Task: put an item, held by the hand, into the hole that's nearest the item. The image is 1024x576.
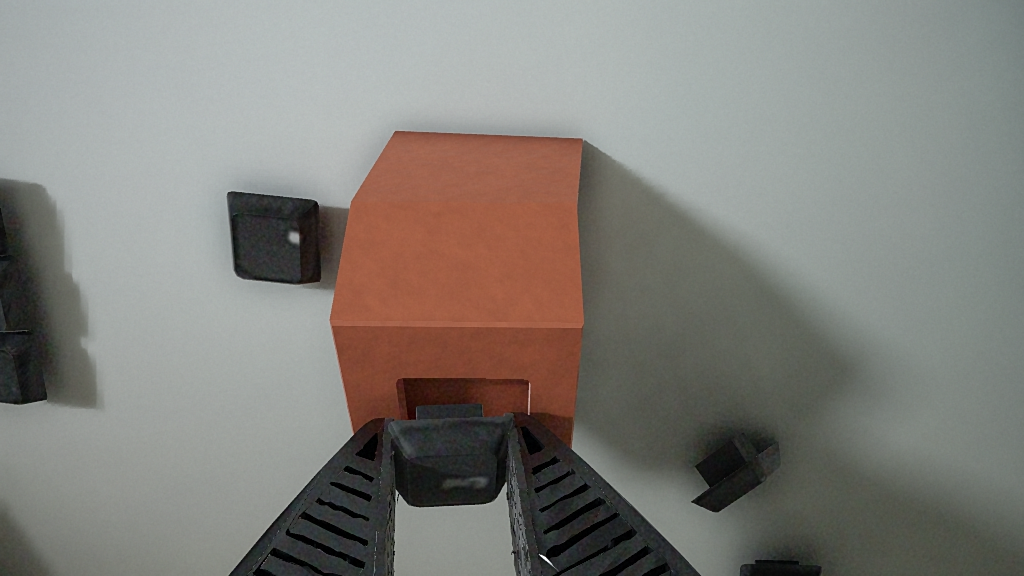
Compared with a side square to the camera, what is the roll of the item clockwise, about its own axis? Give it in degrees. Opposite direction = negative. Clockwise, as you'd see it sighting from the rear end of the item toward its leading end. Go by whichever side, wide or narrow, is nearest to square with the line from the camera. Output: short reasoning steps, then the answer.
Across its leading end, its midline runs from (416, 425) to (481, 422)
Square to the camera, that would run from (416, 426) to (481, 422)
So it's rolled about 2° clockwise
=> 2
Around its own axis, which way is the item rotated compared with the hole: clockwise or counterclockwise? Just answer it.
clockwise
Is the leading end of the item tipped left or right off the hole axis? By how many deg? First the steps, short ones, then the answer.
Leading end at (449, 424)
10 mm back along its center line: (452, 480)
If it were straight, that would be at (445, 480)
The difference has a component of 6.4 px right
At about 6.83 px/mm, that's 6.4 / 6.83 = 0.9 mm
Its rear end leans asin(0.9 / 10) = 5° that way, so its leading end points left
=> left, 5°
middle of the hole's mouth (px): (464, 417)
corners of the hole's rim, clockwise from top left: (394, 377), (530, 378), (527, 453), (405, 452)
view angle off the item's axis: 55°
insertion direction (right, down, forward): [0.01, -0.73, 0.68]
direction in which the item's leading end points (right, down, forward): [-0.09, -0.72, 0.68]
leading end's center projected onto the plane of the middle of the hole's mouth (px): (449, 416)
